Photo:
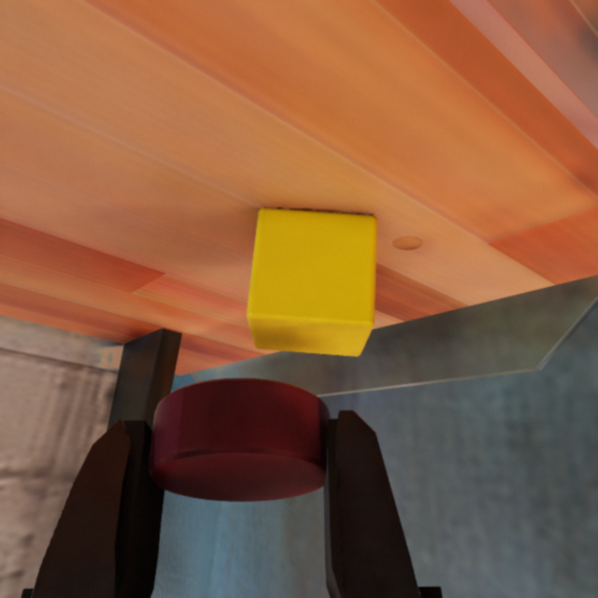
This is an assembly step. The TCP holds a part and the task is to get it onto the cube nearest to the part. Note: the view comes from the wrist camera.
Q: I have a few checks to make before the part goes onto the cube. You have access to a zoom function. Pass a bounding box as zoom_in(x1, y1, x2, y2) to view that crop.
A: zoom_in(30, 210, 400, 580)
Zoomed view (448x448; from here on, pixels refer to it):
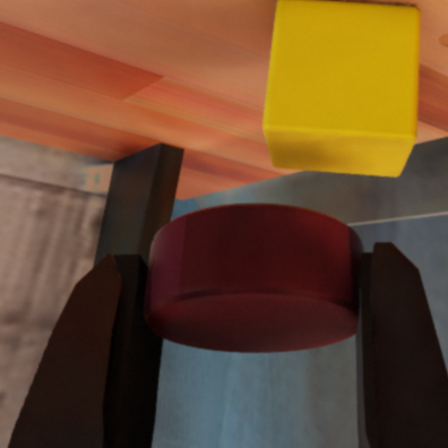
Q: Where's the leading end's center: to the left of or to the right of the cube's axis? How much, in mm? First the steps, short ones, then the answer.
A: Leading end at (259, 244), cube at (337, 156)
Gap along the axis ≈ 19.2 mm
Pushed straight on, it lands at (269, 153)
Its miss has a component of 68.1 px left
Scale that way ≈ 4.73 px/mm
Offset = 68.1 / 4.73 = 14.4 mm
=> left, 14.4 mm
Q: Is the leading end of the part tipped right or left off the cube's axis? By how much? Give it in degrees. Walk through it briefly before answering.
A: Leading end at (259, 244)
10 mm back along its center line: (257, 293)
If it were straight, that would be at (253, 295)
The difference has a component of 4.1 px right
At about 5.12 px/mm, that's 4.1 / 5.12 = 0.8 mm
Its rear end leans asin(0.8 / 10) = 5° that way, so its leading end points left
=> left, 5 deg
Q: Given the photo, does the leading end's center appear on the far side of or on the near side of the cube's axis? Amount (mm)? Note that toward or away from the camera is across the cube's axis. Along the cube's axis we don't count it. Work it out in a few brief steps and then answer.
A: Leading end at (259, 244), cube at (337, 156)
Gap along the axis ≈ 19.2 mm
Pushed straight on, it lands at (269, 153)
Its miss has a component of 3.2 px to the far side
Scale that way ≈ 1.3 px/mm
Offset = 3.2 / 1.3 = 2.5 mm
=> far side, 2.5 mm
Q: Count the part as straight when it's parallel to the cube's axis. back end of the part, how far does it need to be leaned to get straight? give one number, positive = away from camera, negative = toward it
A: +14°
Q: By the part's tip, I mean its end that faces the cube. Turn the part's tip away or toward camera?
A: toward
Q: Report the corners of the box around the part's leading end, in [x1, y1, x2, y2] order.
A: [153, 199, 362, 279]
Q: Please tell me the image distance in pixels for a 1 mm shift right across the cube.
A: 4.8
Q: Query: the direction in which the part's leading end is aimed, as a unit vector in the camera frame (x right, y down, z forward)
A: [-0.02, -0.83, 0.56]
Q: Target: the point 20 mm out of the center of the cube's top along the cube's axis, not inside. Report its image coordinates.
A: (330, 252)
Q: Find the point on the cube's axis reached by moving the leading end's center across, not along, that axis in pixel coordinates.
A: (330, 249)
